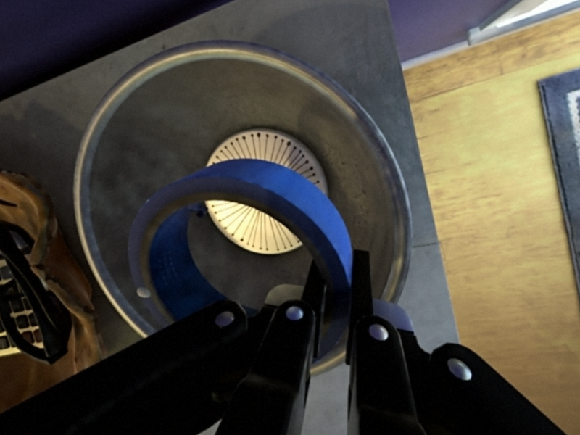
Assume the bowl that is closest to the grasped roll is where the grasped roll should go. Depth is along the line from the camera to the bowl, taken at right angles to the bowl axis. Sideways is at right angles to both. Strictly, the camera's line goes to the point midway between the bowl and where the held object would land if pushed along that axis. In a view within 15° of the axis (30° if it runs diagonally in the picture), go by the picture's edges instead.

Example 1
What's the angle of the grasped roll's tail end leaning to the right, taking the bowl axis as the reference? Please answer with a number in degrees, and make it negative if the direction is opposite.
+4
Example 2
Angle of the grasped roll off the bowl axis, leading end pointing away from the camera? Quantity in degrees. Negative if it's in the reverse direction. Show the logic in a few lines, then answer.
Leading end at [256, 250]
20 mm back along its center line: [237, 278]
If it were straight, that would be at [237, 274]
The difference has a component of 3.3 px further from the camera
At about 2.01 px/mm, that's 3.3 / 2.01 = 1.6 mm
Its tail end leans asin(1.6 / 20) = 5° that way, so its leading end points nearer to the camera
Final answer: -5
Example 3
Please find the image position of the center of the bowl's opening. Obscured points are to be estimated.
[221, 234]
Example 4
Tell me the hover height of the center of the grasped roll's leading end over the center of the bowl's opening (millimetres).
9.1
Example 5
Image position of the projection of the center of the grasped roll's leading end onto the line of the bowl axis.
[212, 242]
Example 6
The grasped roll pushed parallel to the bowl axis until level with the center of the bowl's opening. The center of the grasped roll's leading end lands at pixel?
[263, 241]
